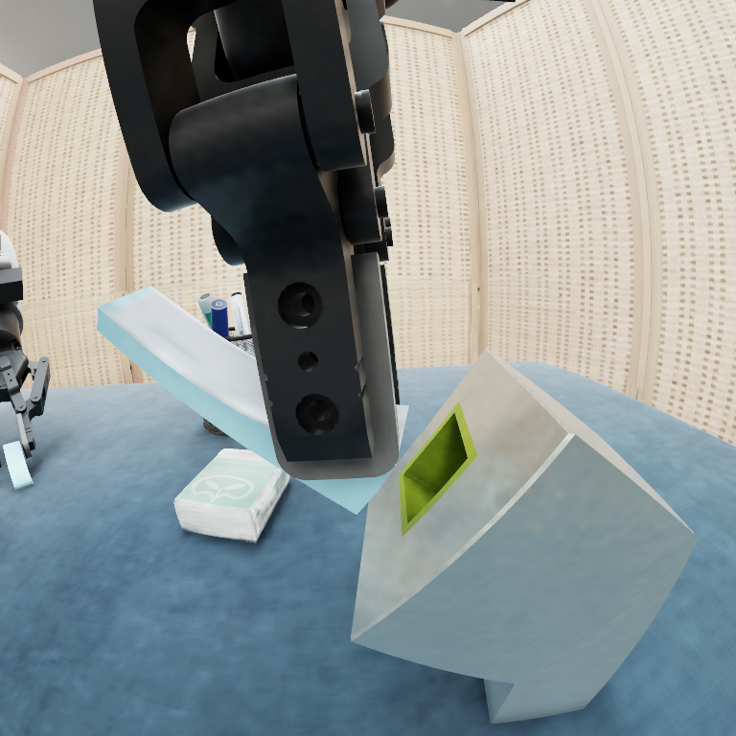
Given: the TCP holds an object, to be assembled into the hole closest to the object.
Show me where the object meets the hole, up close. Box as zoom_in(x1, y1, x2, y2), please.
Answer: zoom_in(110, 200, 530, 620)
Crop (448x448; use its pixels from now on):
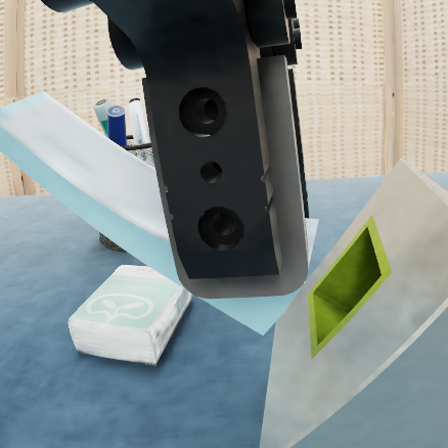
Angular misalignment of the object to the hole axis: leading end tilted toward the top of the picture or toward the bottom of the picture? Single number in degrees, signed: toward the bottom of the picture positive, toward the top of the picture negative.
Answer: -1
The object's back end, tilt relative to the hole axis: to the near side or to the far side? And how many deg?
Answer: 1° to the far side
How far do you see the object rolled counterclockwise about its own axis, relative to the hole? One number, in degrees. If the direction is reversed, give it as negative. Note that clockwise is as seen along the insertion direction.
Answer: -14
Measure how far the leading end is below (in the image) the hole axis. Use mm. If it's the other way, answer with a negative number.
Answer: 5.0
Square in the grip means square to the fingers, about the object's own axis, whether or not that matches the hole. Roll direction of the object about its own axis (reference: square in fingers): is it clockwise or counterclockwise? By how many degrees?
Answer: 16° clockwise
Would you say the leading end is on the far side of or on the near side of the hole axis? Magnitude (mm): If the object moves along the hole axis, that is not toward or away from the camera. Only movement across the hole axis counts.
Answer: 4.7 mm to the near side
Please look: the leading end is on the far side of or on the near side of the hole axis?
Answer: near side
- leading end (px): [293, 282]
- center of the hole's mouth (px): [342, 285]
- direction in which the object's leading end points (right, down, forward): [0.85, 0.52, 0.07]
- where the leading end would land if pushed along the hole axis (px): [338, 308]
